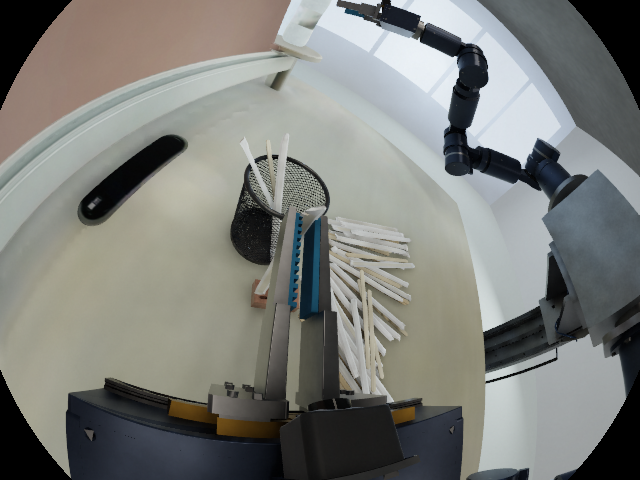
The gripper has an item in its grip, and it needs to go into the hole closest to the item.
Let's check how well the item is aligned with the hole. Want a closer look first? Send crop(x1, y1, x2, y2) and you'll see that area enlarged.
crop(200, 250, 300, 350)
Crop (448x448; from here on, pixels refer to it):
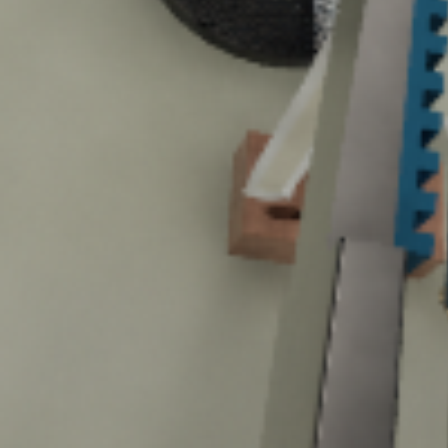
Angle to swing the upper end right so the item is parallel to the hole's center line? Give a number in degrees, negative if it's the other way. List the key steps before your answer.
Leading end at (265, 195)
50 mm back along its center line: (312, 122)
If it were straight, that would be at (334, 101)
The difference has a component of 19.5 px left
At about 5.35 px/mm, that's 19.5 / 5.35 = 3.6 mm
Its upper end leans asin(3.6 / 50) = 4° that way, so its leading end points right
Answer: 4
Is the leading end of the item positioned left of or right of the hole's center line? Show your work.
Leading end at (265, 195), hole at (284, 213)
Gap along the axis ≈ 9.6 mm
Pushed straight in, it lands at (255, 209)
Its miss has a component of 30.1 px left
Scale that way ≈ 4.23 px/mm
Offset = 30.1 / 4.23 = 7.1 mm
Answer: left
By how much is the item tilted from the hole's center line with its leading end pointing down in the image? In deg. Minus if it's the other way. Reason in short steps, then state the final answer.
Leading end at (265, 195)
50 mm back along its center line: (312, 122)
If it were straight, that would be at (334, 101)
The difference has a component of 25.6 px down in the image
At about 4.87 px/mm, that's 25.6 / 4.87 = 5.3 mm
Its upper end leans asin(5.3 / 50) = 6° that way, so its leading end points up in the image
Answer: -6
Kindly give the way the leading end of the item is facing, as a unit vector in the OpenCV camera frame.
[-0.39, 0.46, 0.80]
